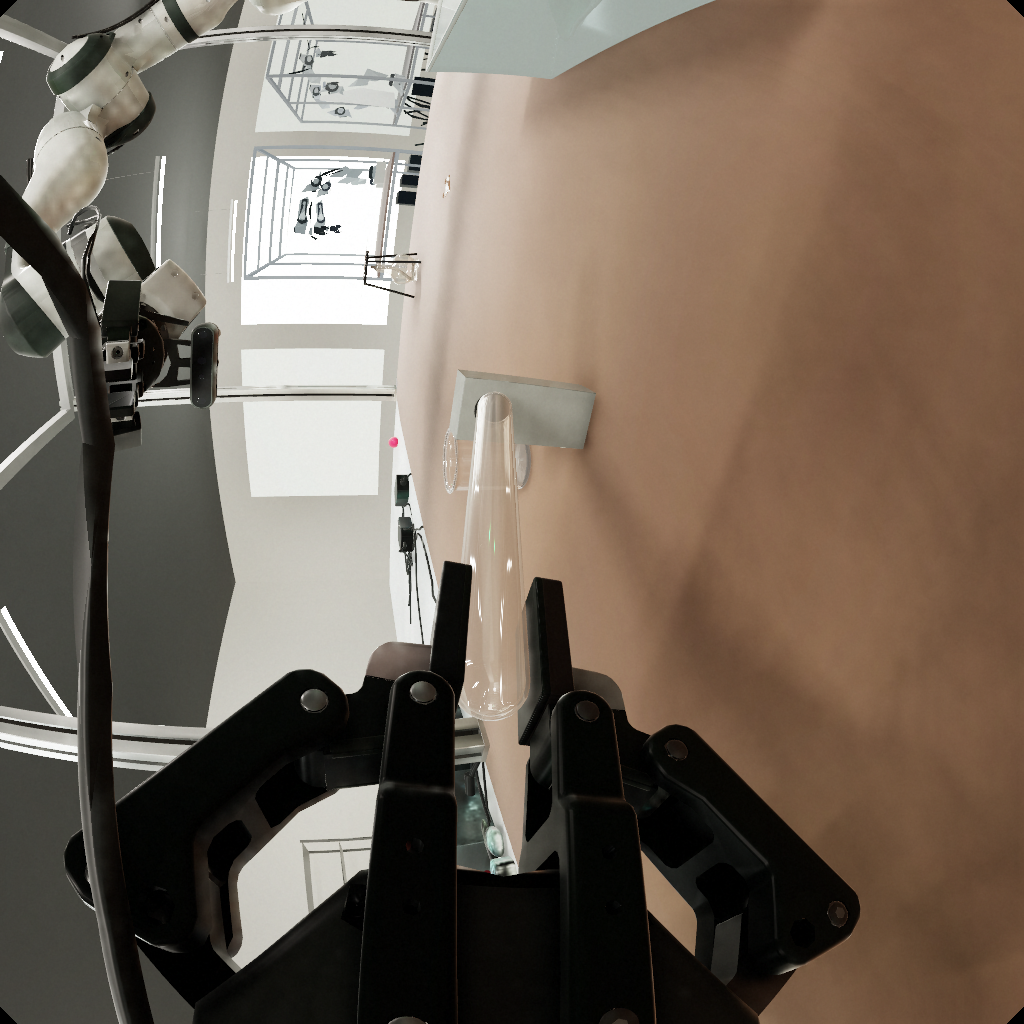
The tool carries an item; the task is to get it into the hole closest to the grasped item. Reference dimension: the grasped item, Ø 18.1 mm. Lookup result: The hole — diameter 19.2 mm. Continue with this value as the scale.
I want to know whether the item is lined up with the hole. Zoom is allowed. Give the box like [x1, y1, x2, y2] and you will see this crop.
[470, 360, 590, 480]
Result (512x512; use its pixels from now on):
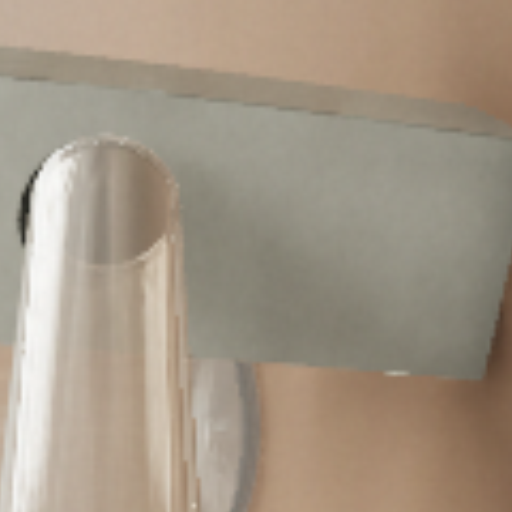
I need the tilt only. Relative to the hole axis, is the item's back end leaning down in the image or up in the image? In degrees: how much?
4 deg down
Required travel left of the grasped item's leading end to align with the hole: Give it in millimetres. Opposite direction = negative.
+0.6
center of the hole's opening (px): (95, 214)
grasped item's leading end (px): (105, 204)
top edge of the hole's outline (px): (94, 138)
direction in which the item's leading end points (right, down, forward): [-0.02, -0.54, 0.84]
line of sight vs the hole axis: 22 deg
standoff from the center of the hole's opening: 2.7 mm
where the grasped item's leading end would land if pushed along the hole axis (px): (99, 198)
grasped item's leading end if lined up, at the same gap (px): (100, 220)
